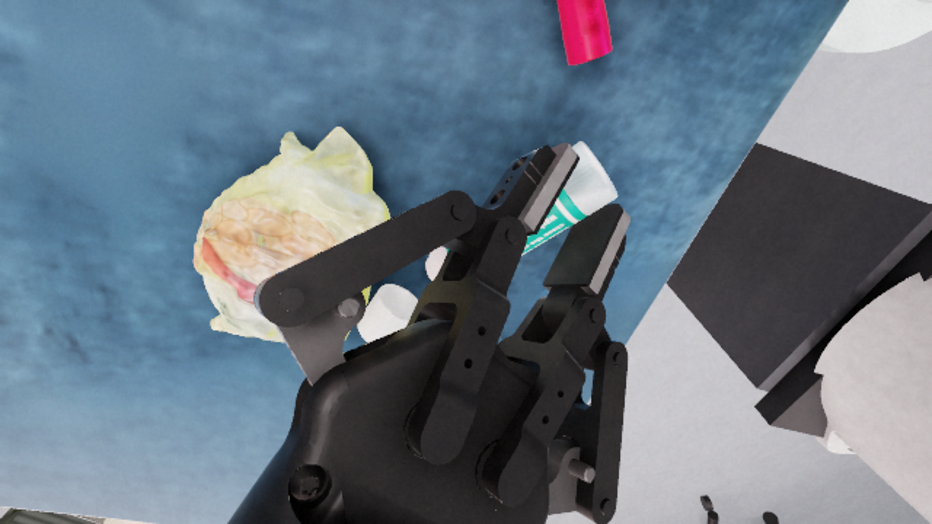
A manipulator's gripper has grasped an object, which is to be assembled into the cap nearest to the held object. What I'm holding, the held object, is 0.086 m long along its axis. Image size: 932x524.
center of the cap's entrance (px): (401, 302)
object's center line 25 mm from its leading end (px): (478, 248)
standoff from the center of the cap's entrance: 28.2 mm
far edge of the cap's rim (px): (409, 293)
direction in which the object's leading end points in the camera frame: [-0.74, 0.48, 0.47]

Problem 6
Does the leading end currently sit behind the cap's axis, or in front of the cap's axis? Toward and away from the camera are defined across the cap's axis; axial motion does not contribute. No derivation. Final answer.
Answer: in front

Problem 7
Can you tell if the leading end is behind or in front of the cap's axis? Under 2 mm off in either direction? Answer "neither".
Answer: in front
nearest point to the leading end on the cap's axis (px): (431, 263)

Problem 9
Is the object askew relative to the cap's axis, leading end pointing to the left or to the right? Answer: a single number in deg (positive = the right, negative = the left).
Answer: -15

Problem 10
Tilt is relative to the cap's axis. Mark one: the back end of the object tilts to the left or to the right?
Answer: right
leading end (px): (439, 273)

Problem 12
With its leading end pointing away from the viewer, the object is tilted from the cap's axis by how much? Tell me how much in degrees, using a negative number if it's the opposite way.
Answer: 7

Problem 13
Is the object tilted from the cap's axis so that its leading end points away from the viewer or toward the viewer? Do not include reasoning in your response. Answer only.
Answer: away
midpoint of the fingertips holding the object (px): (574, 198)
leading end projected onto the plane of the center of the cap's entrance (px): (408, 312)
